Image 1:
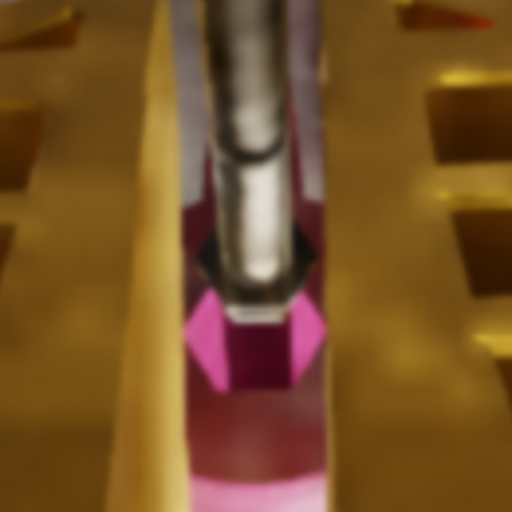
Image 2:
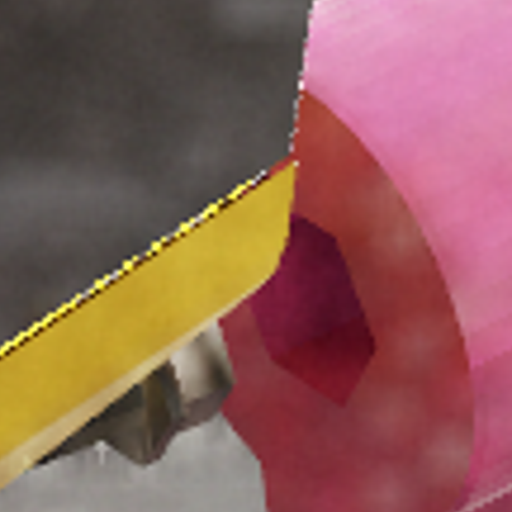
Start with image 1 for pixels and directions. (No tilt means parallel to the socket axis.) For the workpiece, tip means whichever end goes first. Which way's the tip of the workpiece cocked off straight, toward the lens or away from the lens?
Away

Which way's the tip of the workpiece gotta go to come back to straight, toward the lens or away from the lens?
Toward

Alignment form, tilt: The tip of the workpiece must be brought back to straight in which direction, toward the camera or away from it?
The tip must be brought back 5° toward the camera.
